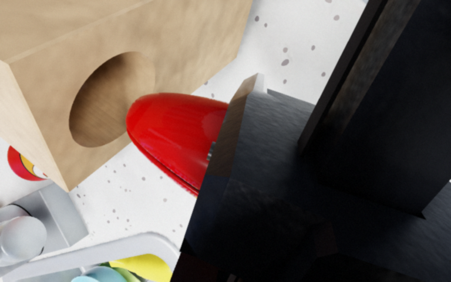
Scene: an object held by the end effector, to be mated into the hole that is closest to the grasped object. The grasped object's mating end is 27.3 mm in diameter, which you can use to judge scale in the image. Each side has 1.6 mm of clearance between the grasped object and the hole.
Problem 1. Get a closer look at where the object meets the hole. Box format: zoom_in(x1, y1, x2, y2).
zoom_in(0, 0, 260, 260)
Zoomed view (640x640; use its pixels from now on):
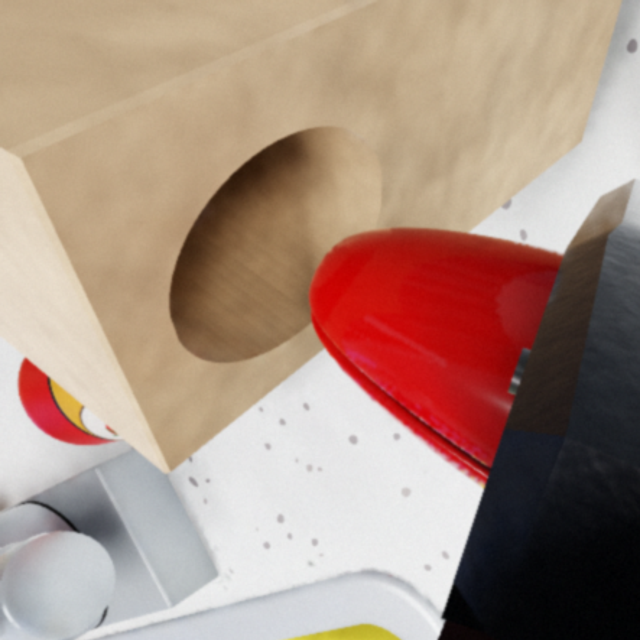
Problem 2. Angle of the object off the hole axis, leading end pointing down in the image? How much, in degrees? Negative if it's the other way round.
9.8
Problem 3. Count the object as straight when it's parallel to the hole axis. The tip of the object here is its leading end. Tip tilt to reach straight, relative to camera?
5.1° away from the camera.
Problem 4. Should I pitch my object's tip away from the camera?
Yes.
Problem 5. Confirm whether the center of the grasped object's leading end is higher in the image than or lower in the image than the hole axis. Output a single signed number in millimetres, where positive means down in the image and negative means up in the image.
-0.2
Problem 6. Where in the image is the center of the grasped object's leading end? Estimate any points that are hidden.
(325, 274)
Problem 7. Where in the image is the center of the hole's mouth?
(289, 250)
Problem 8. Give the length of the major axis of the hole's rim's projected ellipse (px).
275 px
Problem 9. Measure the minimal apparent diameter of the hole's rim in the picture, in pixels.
159 px
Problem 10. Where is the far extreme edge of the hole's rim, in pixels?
(342, 288)
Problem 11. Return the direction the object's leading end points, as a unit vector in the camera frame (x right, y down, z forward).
[-0.90, -0.42, 0.10]
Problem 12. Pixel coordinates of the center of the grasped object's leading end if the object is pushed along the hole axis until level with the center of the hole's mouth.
(288, 248)
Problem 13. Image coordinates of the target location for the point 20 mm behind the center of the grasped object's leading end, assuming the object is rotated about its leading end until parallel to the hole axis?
(466, 374)
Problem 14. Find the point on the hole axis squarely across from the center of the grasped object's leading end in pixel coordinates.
(325, 276)
